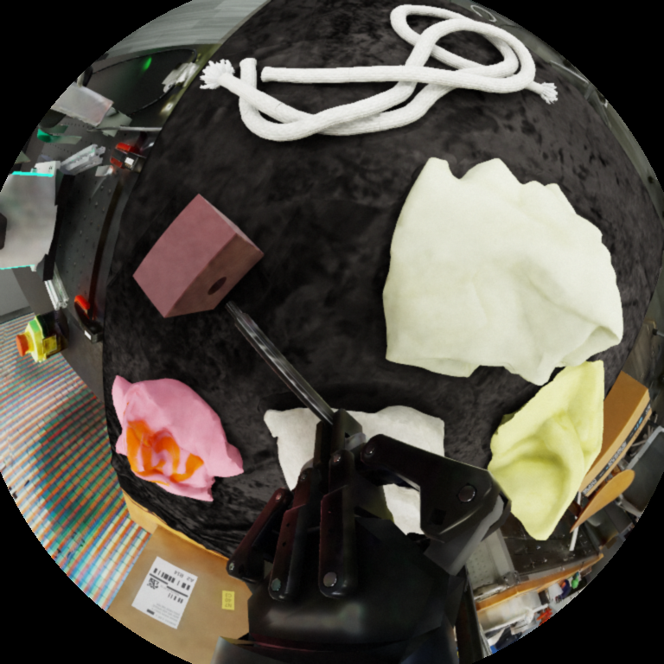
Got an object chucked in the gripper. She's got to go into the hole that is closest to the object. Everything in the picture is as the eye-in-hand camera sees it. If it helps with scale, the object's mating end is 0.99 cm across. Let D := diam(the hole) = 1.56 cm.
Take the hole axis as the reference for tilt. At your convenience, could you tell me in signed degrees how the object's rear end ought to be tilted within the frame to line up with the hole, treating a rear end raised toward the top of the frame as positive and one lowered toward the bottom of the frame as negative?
+4°
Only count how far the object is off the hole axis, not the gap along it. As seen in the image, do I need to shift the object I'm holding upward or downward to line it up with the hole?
upward
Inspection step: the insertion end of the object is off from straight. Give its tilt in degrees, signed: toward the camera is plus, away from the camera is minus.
-6°
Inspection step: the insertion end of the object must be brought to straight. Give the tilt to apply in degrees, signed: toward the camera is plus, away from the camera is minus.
6°
